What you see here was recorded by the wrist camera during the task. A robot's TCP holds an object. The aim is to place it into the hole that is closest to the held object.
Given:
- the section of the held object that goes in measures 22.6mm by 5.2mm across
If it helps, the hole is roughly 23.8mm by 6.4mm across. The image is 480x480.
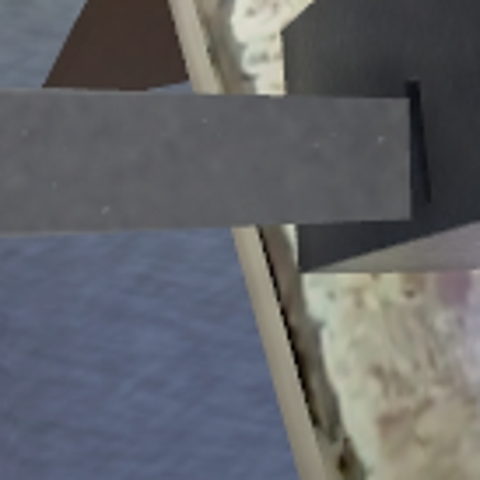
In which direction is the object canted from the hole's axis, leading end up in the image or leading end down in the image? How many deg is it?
0.5° up
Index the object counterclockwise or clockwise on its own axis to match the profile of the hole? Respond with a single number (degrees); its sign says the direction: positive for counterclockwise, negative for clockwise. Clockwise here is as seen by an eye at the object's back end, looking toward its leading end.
11.6
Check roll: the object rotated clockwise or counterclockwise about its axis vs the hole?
Clockwise
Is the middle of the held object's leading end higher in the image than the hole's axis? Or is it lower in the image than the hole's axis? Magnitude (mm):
3 mm lower
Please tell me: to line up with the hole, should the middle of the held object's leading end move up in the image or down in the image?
Up
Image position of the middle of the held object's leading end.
(403, 158)
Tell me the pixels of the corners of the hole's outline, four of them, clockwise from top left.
(403, 81), (417, 73), (431, 202), (417, 207)
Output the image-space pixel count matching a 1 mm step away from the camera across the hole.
2.3
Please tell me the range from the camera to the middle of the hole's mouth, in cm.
23.0 cm
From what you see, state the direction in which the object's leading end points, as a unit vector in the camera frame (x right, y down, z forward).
[0.98, 0.01, 0.21]
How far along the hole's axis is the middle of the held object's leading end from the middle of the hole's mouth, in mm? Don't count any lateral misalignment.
3 mm
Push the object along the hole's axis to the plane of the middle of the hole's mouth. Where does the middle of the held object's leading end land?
(419, 158)
